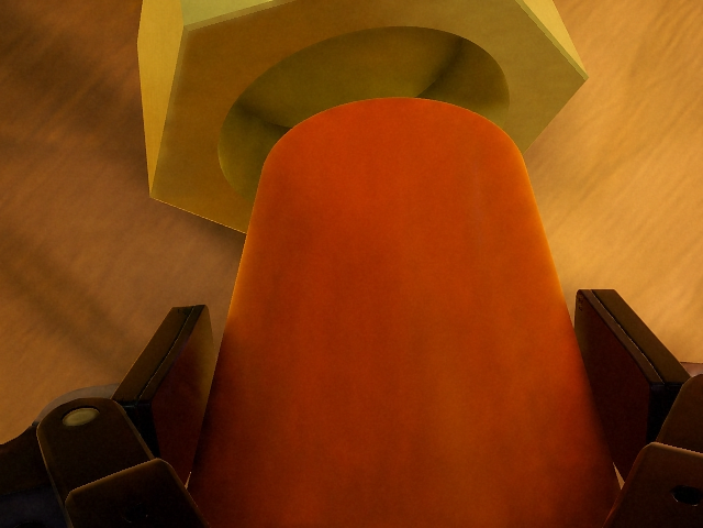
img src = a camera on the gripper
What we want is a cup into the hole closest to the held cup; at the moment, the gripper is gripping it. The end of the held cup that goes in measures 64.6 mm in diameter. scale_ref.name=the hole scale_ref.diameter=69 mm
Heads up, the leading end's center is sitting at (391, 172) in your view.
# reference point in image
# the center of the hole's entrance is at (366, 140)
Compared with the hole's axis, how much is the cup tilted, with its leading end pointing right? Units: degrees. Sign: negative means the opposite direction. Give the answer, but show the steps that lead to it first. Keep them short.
Leading end at (391, 172)
50 mm back along its center line: (397, 393)
If it were straight, that would be at (451, 386)
The difference has a component of 54.6 px left
At about 5.3 px/mm, that's 54.6 / 5.3 = 10.3 mm
Its tail end leans asin(10.3 / 50) = 12° that way, so its leading end points right
Final answer: +12
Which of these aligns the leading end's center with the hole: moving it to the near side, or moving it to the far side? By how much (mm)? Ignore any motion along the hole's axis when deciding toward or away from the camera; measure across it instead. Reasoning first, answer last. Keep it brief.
Leading end at (391, 172), hole at (366, 140)
Gap along the axis ≈ 13.5 mm
Pushed straight in, it lands at (378, 124)
Its miss has a component of 11.7 px to the near side
Scale that way ≈ 2.64 px/mm
Offset = 11.7 / 2.64 = 4.4 mm
Final answer: far side, 4.4 mm
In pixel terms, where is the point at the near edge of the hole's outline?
(335, 36)
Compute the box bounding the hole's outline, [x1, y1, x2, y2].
[218, 26, 509, 221]
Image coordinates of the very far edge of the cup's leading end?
(406, 230)
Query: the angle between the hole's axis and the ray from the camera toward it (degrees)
53 degrees
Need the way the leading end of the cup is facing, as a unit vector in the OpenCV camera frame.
[0.00, -0.90, 0.44]
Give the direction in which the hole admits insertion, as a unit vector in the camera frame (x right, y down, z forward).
[-0.20, -0.86, 0.46]
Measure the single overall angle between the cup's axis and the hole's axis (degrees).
12 degrees
